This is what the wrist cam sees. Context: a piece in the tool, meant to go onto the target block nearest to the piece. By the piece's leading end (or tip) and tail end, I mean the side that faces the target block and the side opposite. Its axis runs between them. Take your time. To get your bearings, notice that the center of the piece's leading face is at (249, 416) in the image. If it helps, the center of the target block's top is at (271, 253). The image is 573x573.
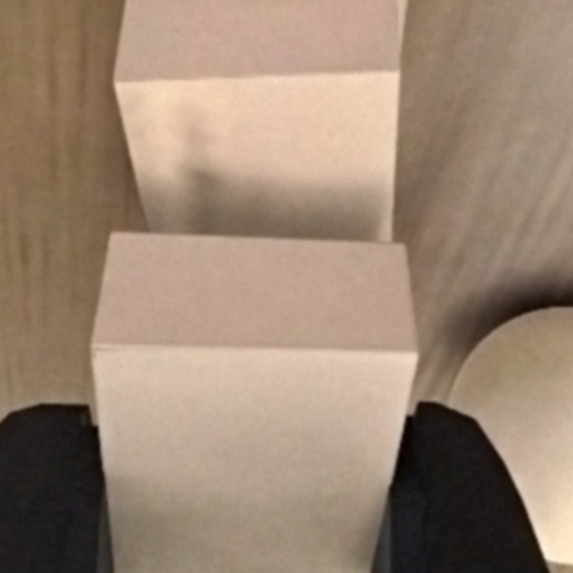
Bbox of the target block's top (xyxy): [107, 67, 403, 382]
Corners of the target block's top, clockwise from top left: (107, 79), (403, 67), (386, 374), (179, 382)
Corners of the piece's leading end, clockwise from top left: (110, 229), (406, 238), (350, 551), (132, 547)
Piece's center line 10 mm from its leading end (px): (247, 492)
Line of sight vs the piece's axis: 55.1°
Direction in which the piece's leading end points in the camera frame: [-0.01, -0.66, 0.75]
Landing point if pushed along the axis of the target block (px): (249, 314)
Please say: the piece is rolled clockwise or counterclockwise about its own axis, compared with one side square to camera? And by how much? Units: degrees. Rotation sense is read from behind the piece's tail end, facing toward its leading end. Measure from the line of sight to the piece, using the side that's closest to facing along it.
Clockwise, 1.2°
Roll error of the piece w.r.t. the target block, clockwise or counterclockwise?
Clockwise
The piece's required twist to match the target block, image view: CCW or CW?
CCW
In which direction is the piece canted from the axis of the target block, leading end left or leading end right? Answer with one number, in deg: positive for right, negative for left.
0.5
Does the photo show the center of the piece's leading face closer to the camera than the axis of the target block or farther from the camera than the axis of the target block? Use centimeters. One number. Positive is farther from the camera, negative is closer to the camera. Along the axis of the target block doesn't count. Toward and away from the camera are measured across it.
1.3
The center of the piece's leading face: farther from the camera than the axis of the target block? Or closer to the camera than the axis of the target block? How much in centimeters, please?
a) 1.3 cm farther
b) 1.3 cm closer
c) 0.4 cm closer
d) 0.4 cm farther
a
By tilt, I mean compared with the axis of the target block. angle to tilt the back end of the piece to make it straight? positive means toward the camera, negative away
-8.5°
